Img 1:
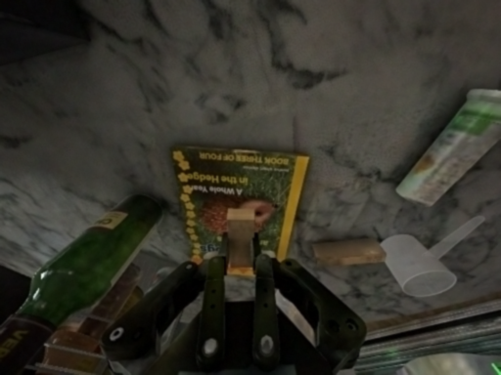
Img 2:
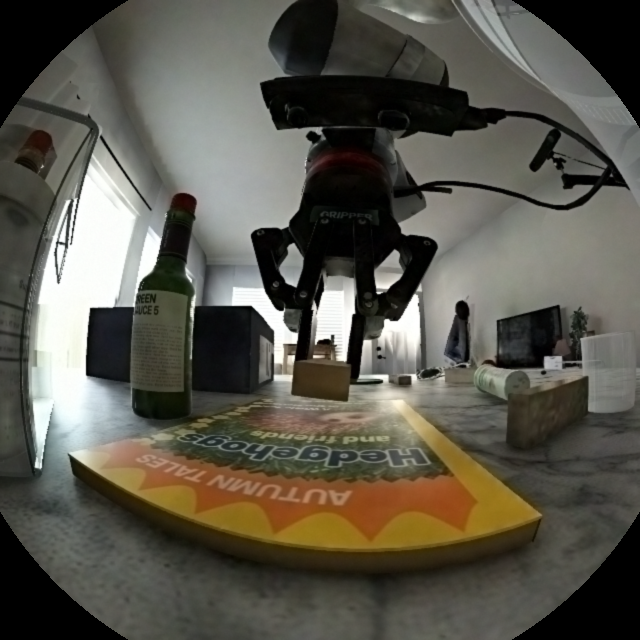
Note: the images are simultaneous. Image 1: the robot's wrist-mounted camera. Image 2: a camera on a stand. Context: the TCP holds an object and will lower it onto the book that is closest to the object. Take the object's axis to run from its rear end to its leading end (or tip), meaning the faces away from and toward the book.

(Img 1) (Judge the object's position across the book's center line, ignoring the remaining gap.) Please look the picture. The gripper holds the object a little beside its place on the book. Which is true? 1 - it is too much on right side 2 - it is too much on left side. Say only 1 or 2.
1
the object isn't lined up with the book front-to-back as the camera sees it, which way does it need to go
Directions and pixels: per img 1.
back, away from the camera
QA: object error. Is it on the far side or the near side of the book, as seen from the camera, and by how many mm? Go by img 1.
Near side, 12 mm
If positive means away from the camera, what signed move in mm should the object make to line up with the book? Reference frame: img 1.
+12 mm
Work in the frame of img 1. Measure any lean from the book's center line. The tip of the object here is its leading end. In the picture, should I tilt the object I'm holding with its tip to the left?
No
